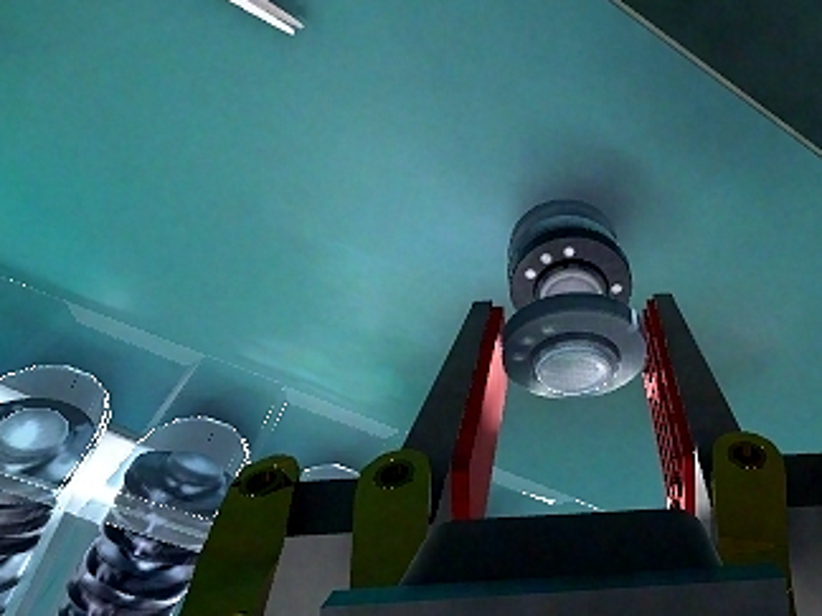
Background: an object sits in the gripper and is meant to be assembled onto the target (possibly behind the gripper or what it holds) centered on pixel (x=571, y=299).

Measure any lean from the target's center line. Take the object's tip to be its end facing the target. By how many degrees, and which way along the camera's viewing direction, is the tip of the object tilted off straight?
14° toward the camera

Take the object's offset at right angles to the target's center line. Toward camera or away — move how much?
7 mm away from the camera.

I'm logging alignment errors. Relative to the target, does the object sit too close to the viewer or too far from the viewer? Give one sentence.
It sits too close to the viewer.

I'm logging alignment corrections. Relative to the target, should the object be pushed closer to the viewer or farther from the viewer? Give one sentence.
It should be pushed farther from the viewer.
